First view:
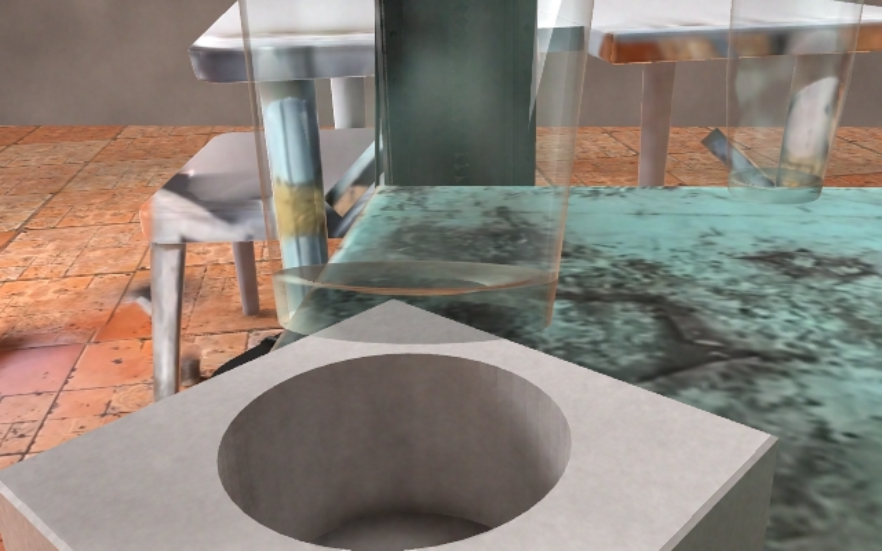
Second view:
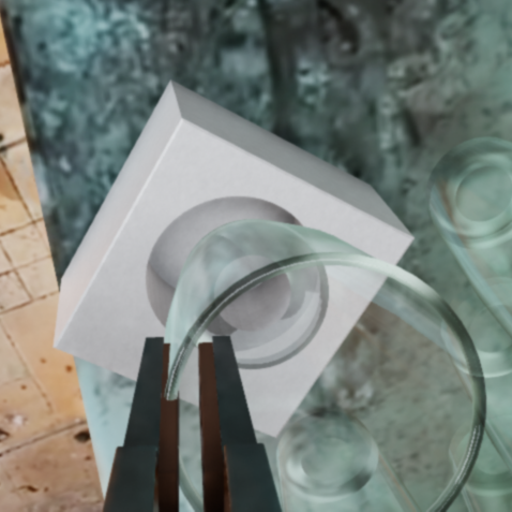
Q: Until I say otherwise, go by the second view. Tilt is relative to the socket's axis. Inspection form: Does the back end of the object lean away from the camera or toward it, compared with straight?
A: The back end leans 15° toward the camera.
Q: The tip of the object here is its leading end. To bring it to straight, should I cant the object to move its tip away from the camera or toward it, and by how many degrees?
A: Tip toward the camera, 15°
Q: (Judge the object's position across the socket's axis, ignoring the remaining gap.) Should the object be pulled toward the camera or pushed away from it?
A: pushed
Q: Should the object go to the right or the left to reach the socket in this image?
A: The left
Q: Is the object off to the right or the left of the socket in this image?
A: The right
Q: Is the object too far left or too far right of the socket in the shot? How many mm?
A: Right, 4.2 mm
